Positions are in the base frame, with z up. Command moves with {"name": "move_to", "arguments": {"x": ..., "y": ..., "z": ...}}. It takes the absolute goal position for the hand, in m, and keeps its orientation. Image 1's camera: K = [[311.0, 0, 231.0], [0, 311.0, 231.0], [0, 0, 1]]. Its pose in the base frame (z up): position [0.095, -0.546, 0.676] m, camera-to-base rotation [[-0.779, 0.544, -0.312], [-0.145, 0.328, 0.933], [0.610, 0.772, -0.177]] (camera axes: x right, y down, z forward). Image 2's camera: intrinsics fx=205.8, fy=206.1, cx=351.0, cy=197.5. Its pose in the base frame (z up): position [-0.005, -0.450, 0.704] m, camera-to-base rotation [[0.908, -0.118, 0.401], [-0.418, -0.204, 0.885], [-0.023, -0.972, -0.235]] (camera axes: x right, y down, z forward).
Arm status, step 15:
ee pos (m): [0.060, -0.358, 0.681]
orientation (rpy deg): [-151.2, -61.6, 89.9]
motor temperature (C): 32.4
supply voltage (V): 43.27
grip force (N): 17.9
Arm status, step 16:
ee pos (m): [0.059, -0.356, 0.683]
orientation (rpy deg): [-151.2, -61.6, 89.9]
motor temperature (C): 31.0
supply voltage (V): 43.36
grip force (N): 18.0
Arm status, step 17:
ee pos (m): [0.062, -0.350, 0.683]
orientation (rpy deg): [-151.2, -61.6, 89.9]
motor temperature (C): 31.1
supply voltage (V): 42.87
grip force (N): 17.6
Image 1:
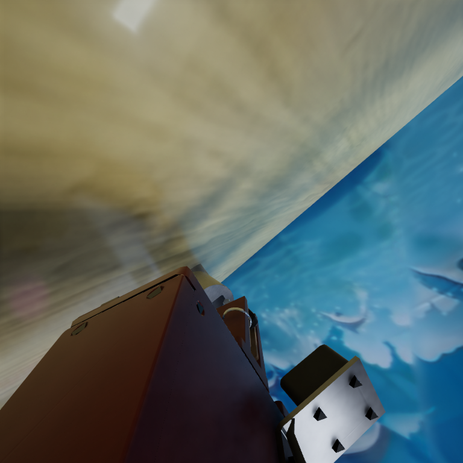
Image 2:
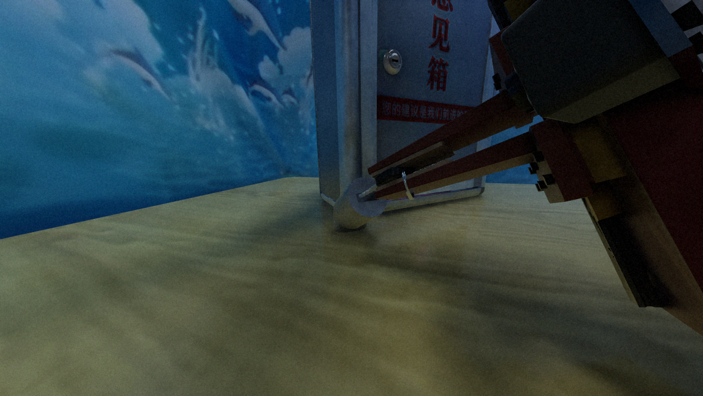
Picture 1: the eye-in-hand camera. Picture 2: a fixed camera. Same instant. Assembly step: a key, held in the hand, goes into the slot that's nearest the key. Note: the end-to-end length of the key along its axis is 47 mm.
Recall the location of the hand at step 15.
[0.060, -0.358, 0.681]
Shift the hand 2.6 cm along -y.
{"name": "move_to", "arguments": {"x": 0.062, "y": -0.376, "z": 0.683}}
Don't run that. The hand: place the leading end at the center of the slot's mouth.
{"name": "move_to", "arguments": {"x": 0.070, "y": -0.348, "z": 0.682}}
